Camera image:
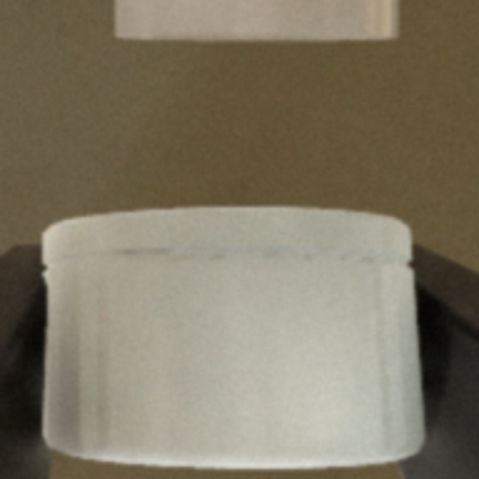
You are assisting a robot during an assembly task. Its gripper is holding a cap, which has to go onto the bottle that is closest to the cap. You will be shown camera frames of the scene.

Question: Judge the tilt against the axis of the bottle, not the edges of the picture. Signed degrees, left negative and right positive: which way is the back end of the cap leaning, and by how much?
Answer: +3°

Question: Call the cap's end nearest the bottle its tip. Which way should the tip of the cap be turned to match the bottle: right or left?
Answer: Right

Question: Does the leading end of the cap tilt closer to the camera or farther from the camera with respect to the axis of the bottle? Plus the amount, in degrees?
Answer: 14° farther

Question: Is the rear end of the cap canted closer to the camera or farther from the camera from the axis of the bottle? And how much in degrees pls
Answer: 14° closer

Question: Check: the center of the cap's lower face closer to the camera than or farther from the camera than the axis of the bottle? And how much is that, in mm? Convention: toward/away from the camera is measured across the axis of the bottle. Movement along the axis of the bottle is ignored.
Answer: Can't tell exactly from this view: somewhere between 9.0 mm closer and 18.0 mm farther. A closer look or another angle would help.

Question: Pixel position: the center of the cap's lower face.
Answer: (221, 229)

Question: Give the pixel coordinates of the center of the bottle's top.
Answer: (253, 38)

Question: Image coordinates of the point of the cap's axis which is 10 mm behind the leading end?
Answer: (225, 342)

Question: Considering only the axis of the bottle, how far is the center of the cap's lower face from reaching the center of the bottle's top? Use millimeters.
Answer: 17.3 mm

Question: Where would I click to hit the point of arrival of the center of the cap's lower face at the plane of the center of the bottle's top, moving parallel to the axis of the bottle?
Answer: (224, 37)

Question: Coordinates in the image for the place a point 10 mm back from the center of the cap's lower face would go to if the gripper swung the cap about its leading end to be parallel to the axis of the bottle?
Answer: (220, 339)

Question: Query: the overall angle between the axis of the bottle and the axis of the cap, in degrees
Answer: 14
